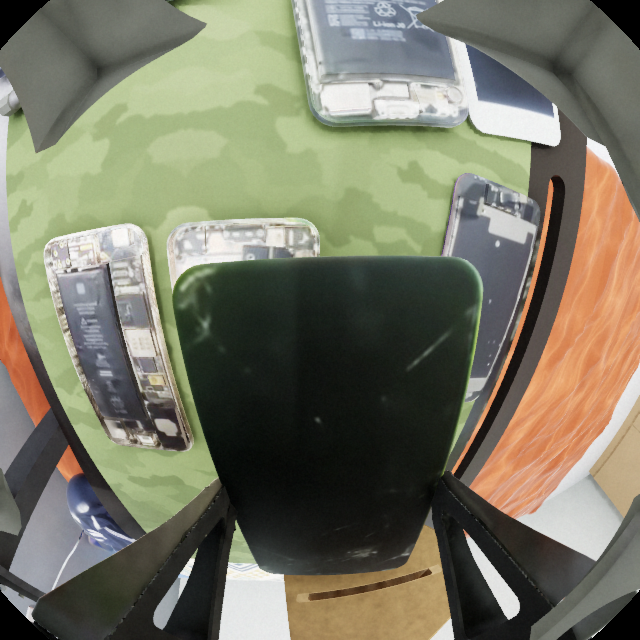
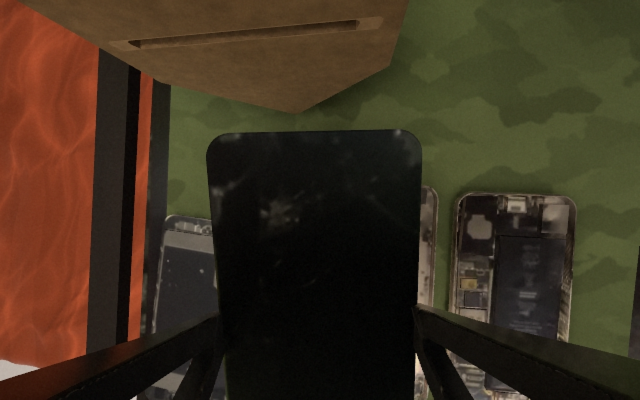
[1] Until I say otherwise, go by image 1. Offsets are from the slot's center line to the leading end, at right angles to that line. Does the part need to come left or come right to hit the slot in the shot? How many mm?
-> Right, 23 mm
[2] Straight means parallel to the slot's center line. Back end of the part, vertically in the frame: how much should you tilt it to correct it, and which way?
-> 7°, down
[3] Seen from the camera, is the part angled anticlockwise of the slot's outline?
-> No
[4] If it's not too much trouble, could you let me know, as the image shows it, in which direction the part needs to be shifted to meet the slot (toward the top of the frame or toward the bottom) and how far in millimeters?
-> Toward the bottom of the frame, 4 mm
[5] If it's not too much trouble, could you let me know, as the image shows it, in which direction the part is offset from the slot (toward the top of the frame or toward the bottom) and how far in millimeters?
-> Toward the top of the frame, 4 mm
